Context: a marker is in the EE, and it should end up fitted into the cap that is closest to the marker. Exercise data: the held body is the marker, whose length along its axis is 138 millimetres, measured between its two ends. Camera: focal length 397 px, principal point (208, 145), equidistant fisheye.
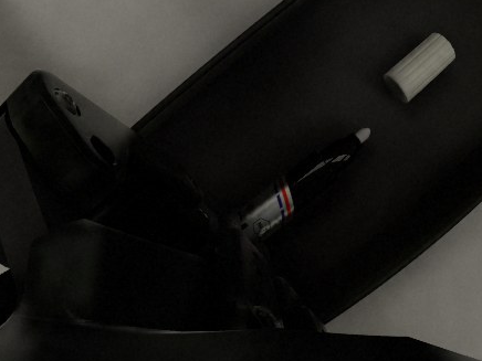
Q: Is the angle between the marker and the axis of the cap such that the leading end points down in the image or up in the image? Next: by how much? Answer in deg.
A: 0 degrees

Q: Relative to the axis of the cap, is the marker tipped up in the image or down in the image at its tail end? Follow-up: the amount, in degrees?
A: 0 degrees

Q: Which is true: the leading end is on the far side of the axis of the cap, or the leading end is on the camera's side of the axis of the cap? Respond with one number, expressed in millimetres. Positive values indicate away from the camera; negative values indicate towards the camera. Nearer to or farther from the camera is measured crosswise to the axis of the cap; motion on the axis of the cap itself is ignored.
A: 2
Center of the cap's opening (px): (394, 89)
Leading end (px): (369, 128)
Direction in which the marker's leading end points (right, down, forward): [0.75, -0.63, -0.18]
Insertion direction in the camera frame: [0.76, -0.63, -0.17]
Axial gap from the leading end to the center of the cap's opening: 17 mm
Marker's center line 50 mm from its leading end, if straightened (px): (266, 212)
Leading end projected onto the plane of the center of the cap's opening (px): (402, 100)
